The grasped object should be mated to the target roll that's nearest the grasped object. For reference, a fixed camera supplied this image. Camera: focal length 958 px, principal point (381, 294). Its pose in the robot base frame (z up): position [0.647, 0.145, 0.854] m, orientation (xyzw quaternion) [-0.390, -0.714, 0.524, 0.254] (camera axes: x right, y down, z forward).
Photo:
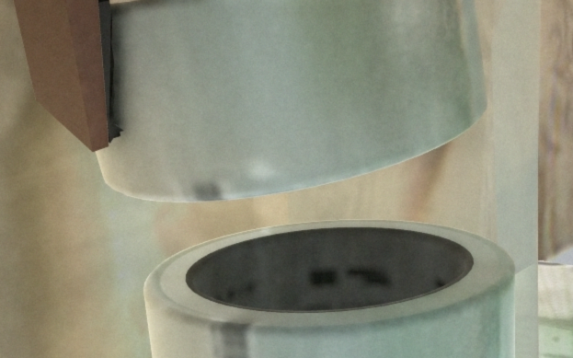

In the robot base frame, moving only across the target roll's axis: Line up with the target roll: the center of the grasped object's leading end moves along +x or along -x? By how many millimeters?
0 mm
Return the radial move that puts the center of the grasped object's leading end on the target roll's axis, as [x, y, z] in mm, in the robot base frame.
[0.3, 9.1, 0.0]
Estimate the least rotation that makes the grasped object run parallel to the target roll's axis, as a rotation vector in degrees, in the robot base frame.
[-3, -8, 0]
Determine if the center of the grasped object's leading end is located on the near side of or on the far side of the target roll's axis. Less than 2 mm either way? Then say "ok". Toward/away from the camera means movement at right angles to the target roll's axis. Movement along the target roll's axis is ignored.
far side
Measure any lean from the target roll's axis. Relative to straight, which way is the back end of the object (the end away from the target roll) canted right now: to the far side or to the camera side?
Camera side
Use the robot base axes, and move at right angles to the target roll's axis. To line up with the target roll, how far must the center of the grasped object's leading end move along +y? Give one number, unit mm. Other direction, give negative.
9
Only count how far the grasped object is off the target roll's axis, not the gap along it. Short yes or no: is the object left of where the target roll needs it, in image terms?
Yes
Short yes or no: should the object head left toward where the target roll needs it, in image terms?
No
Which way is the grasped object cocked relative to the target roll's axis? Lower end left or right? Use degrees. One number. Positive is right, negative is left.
8
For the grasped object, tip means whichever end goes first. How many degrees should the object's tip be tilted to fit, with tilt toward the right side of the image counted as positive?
-8°
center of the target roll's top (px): (330, 264)
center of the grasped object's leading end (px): (296, 134)
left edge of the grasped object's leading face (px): (107, 170)
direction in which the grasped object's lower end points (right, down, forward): [0.17, 0.90, 0.40]
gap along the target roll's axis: 36 mm
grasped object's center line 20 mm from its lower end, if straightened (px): (291, 61)
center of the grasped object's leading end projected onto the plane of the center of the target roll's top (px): (305, 259)
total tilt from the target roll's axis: 9°
